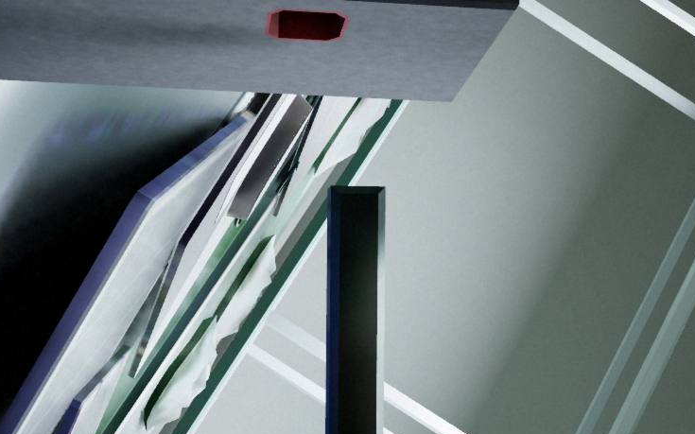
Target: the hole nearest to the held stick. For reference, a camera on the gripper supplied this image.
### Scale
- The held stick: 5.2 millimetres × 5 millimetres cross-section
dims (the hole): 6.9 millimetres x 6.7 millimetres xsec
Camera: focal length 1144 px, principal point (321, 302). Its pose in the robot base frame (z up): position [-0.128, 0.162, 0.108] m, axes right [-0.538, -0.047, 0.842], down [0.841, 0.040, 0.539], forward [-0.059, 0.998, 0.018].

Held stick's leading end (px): (356, 187)
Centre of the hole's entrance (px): (306, 25)
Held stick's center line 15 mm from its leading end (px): (354, 343)
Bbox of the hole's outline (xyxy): [268, 10, 344, 40]
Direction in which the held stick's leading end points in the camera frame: [0.01, -1.00, 0.00]
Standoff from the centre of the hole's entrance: 15 mm
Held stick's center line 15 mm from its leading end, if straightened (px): (354, 342)
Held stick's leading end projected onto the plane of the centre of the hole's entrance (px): (357, 42)
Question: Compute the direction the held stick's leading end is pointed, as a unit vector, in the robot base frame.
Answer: [-0.85, -0.04, -0.53]
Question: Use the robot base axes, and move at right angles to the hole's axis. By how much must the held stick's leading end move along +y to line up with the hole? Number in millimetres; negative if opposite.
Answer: -4
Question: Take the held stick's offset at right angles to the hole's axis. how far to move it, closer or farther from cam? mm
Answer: closer, 4 mm
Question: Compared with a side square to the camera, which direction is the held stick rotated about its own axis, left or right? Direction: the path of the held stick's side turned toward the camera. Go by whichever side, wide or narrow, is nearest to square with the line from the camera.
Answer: Right
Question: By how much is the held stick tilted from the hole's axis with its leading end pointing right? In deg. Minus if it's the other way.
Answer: 0
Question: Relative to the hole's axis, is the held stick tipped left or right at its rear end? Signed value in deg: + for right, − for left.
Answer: 0
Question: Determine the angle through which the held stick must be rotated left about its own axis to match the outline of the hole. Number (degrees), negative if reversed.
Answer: -1
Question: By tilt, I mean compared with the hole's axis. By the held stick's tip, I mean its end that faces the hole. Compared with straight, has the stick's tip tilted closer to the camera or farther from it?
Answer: Closer to the camera.
